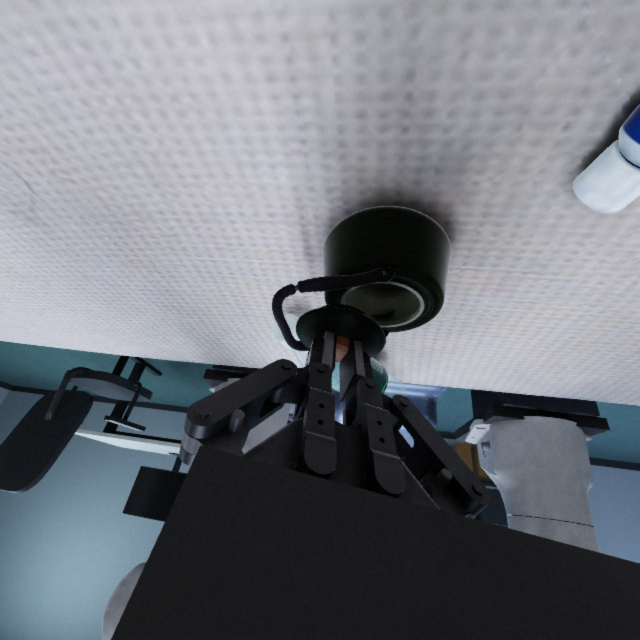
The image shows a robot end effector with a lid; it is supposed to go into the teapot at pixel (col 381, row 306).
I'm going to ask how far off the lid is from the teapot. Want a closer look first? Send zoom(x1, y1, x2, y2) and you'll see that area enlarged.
zoom(220, 150, 470, 400)
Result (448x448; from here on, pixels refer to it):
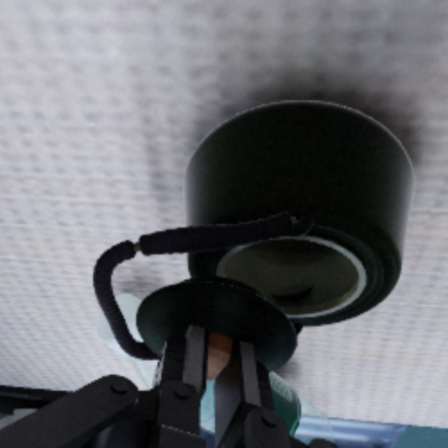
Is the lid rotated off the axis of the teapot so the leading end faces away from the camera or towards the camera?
Away
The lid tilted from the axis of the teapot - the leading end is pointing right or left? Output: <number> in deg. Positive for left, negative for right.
-3
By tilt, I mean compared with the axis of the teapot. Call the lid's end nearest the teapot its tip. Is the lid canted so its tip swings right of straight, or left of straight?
Right
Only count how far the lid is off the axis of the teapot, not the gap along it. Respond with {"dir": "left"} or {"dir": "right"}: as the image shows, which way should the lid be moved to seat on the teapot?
{"dir": "right"}
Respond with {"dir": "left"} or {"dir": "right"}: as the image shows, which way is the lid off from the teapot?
{"dir": "left"}
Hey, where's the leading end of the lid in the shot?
(219, 309)
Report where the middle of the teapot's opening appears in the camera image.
(289, 280)
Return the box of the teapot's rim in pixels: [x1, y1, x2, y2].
[223, 239, 359, 315]
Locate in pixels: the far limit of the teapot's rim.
(282, 314)
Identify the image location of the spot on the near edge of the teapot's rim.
(296, 239)
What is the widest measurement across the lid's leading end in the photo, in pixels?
108
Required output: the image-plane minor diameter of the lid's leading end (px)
62
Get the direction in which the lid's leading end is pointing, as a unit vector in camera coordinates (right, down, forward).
[0.20, -0.80, 0.57]
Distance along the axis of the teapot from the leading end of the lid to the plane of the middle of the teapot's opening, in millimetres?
17.2 mm
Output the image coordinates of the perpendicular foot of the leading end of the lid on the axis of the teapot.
(287, 317)
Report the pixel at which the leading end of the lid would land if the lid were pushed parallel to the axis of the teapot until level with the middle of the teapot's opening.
(224, 273)
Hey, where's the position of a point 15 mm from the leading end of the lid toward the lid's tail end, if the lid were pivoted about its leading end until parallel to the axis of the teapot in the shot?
(214, 343)
